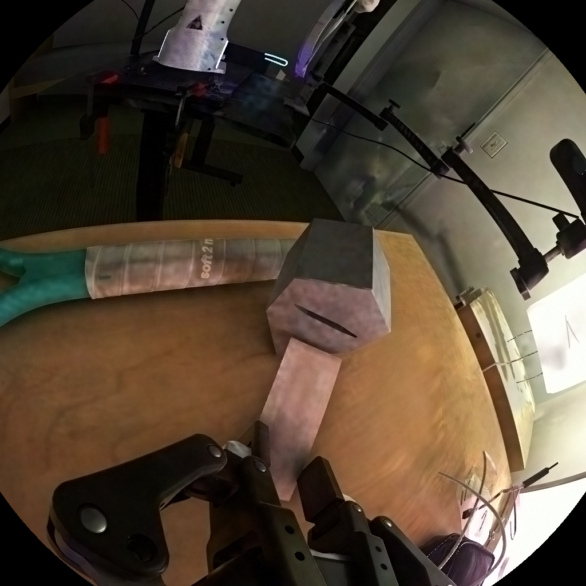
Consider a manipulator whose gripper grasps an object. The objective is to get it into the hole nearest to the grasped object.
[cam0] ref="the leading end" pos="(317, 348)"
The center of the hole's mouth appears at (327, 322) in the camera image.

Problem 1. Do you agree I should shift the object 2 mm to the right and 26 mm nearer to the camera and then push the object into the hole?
No. Swing the object's rear end 7 degrees to the right and 14 degrees nearer to the camera, pivoting on its leading end. Then make that move, and slide it straight in.
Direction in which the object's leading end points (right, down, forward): [0.34, -0.85, 0.40]
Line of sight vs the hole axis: 56 degrees
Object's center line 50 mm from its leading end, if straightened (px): (297, 431)
